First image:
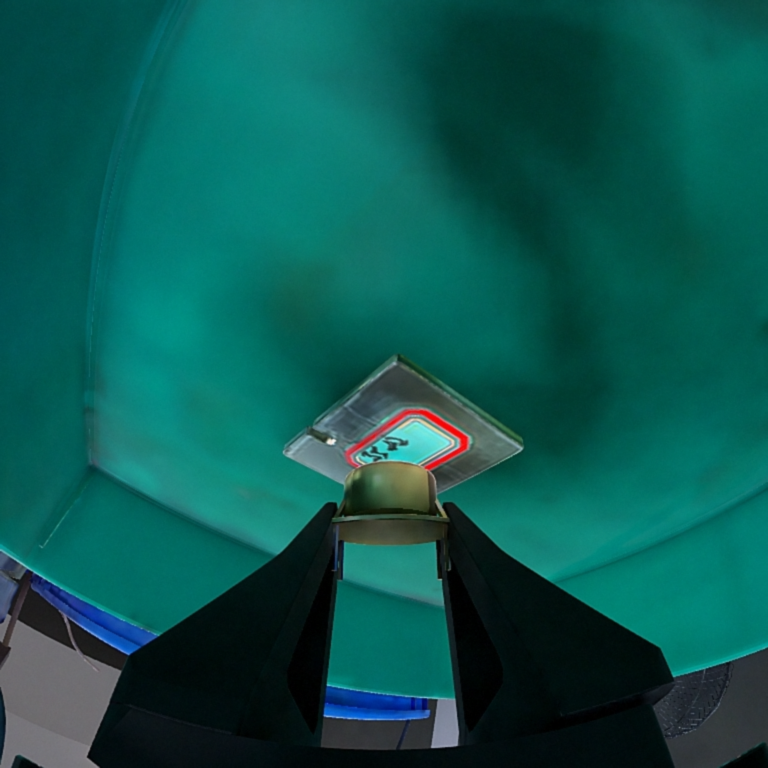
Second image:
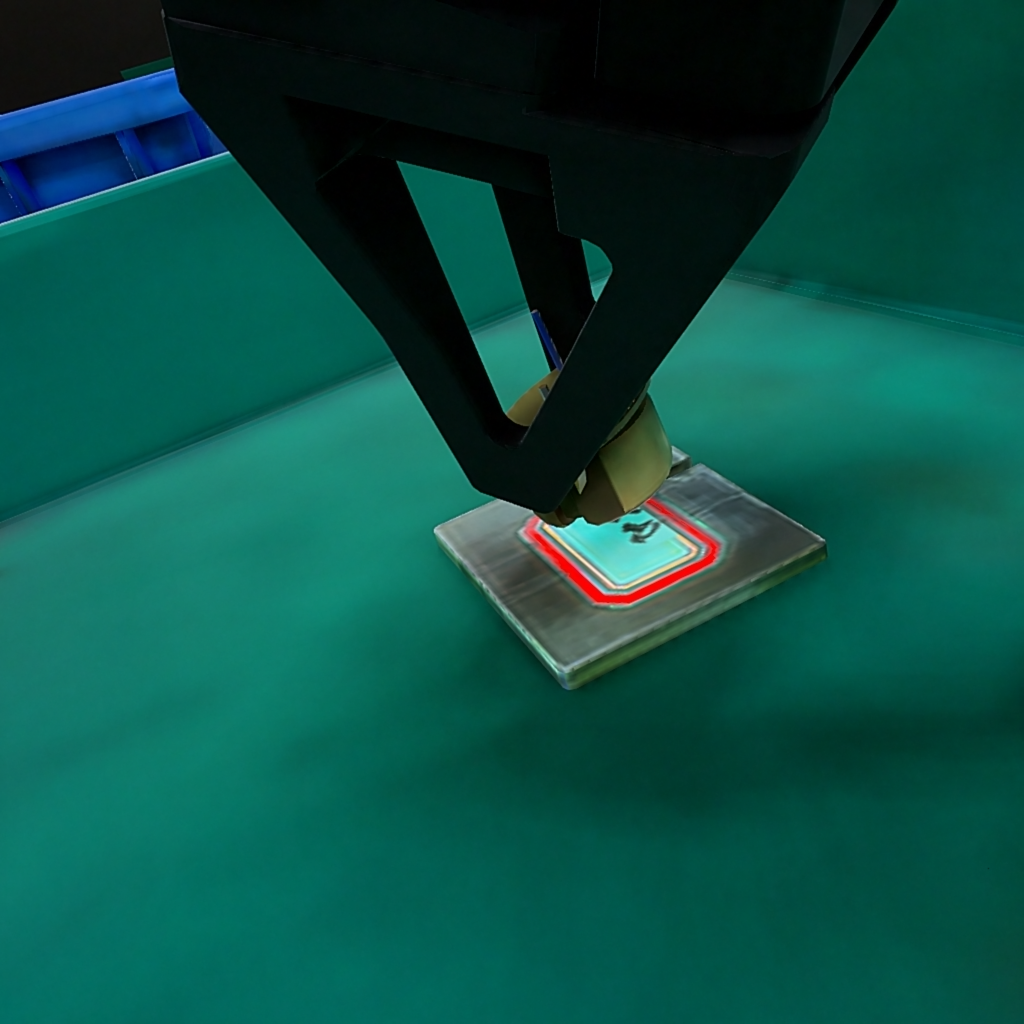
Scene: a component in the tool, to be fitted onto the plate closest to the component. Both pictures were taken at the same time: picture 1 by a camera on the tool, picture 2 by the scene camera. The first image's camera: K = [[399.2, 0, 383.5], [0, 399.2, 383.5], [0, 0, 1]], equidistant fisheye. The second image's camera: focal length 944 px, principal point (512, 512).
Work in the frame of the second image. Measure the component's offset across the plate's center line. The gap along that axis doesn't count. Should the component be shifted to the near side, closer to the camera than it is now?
Yes
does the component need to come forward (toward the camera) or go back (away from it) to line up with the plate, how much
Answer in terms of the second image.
forward, 1.0 mm
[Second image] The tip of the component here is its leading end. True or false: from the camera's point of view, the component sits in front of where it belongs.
False
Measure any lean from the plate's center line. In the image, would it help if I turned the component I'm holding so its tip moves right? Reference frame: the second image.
No
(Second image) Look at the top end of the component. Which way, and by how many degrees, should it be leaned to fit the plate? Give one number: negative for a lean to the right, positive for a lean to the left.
-10°
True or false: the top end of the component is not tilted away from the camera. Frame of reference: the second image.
True
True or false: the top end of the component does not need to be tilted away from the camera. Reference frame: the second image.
False
